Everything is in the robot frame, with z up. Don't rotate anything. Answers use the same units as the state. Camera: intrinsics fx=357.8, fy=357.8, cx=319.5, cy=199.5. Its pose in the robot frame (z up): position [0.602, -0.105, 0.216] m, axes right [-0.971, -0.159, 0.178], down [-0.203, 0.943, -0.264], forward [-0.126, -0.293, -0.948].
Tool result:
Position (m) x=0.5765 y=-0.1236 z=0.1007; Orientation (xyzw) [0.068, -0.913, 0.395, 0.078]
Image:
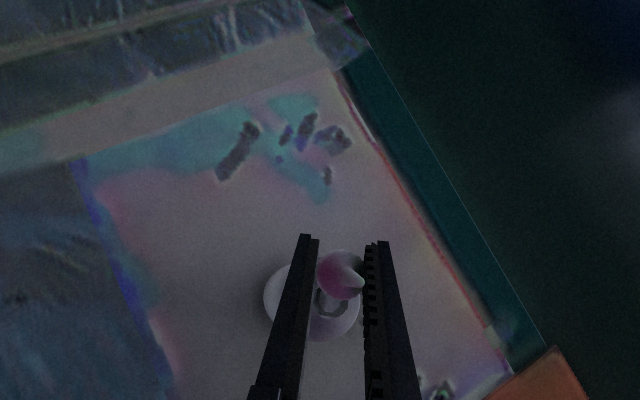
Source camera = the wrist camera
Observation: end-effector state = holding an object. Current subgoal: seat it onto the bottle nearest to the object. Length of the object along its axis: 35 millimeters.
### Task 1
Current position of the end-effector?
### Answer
x=0.5765 y=-0.1236 z=0.1007
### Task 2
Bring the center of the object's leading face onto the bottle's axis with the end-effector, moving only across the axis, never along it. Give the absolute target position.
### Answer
x=0.5766 y=-0.1146 z=0.1007
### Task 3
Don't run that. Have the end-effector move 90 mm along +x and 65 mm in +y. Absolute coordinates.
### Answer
x=0.6665 y=-0.0586 z=0.1007
